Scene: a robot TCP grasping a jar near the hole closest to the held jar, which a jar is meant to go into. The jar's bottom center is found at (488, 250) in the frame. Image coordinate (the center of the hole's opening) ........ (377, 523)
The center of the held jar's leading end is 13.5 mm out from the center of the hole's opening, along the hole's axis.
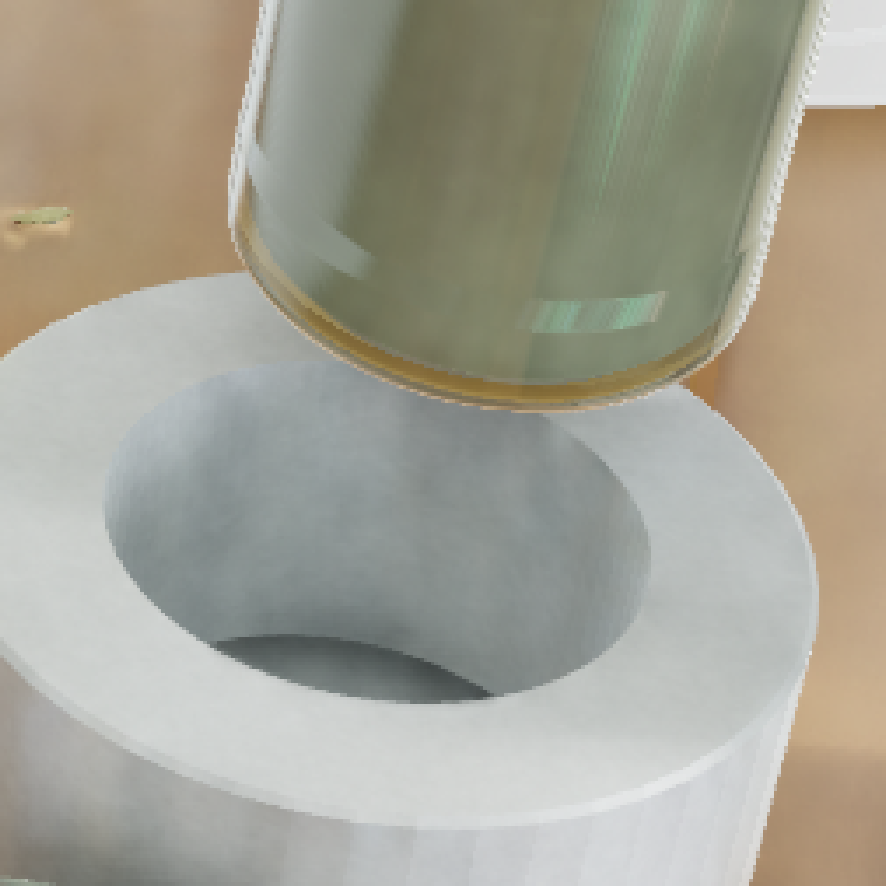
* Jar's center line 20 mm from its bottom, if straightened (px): (528, 41)
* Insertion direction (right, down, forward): [-0.11, 0.76, 0.64]
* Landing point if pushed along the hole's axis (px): (462, 384)

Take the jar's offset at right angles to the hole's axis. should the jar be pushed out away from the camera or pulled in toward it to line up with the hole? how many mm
pulled in toward the camera, 21.1 mm

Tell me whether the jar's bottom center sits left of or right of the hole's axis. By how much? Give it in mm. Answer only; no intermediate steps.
Right, 4.7 mm

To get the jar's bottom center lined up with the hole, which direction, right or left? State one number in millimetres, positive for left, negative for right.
4.7
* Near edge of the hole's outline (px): (343, 695)
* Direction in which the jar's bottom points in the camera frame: [-0.12, 0.72, 0.69]

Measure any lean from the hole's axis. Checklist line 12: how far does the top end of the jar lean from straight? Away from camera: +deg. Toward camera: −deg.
-4°

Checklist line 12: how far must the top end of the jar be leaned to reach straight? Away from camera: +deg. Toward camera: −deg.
4°
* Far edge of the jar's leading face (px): (516, 98)

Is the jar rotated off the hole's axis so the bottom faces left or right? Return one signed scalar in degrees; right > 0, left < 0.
-1

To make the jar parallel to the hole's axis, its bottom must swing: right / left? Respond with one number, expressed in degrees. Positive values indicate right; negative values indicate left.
1
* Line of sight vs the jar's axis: 53°
